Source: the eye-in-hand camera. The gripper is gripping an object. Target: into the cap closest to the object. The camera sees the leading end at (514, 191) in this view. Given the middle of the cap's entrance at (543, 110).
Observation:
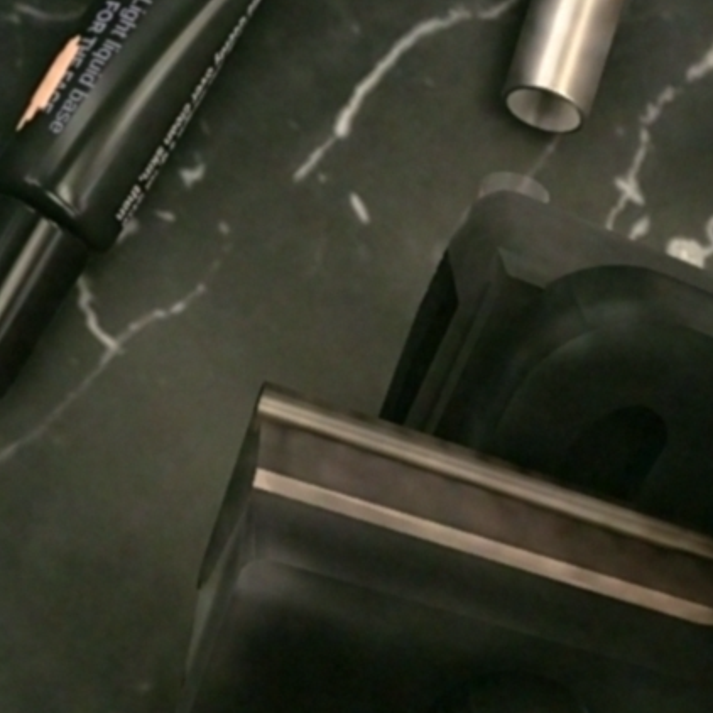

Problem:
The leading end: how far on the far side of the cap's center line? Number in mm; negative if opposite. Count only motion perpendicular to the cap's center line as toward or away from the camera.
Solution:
-7
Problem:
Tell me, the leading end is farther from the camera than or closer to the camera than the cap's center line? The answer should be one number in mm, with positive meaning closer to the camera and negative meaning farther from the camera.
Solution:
+7
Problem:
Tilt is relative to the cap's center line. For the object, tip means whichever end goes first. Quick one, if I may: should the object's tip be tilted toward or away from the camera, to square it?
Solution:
Toward
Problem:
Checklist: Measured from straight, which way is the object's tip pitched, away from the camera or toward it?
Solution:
The tip is pitched 6° away from the camera.
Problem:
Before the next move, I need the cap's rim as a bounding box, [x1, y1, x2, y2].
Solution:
[507, 89, 579, 131]
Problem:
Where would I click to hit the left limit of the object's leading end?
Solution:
(481, 181)
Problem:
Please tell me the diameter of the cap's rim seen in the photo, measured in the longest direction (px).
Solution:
75
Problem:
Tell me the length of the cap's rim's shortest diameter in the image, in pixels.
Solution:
36
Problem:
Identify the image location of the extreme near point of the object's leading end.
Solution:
(520, 173)
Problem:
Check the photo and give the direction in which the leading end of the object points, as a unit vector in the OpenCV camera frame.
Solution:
[0.23, -0.96, 0.13]
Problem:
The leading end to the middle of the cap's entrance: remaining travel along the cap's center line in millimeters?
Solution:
17 mm
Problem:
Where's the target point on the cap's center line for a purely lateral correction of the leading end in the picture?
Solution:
(512, 210)
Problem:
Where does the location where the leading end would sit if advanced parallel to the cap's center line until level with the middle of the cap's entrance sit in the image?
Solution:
(546, 87)
